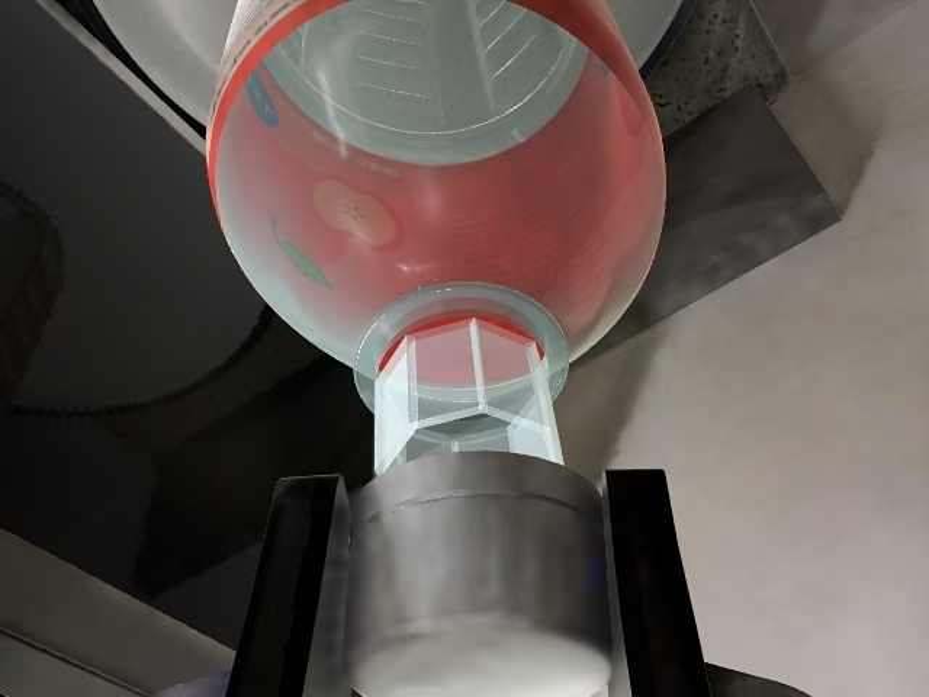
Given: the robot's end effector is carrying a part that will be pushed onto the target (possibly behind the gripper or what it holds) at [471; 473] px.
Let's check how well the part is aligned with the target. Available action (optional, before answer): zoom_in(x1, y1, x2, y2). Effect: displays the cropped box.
zoom_in(220, 227, 690, 697)
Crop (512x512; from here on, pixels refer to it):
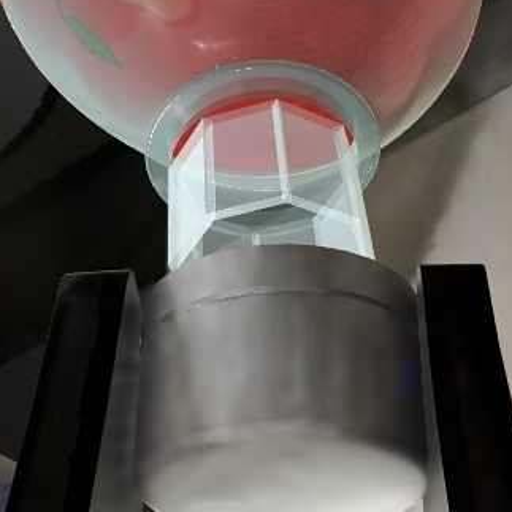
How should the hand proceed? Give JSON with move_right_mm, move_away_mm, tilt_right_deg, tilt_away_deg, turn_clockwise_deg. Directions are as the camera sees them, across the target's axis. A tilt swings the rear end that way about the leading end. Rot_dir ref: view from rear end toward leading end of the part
{"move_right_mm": -0.4, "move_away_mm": 3.2, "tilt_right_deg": 4, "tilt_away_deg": -9, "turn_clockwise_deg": 0}
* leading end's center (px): [280, 315]
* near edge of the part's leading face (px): [272, 241]
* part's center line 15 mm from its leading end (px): [283, 444]
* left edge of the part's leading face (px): [144, 320]
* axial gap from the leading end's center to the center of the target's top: 9.7 mm
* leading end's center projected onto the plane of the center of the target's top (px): [274, 251]
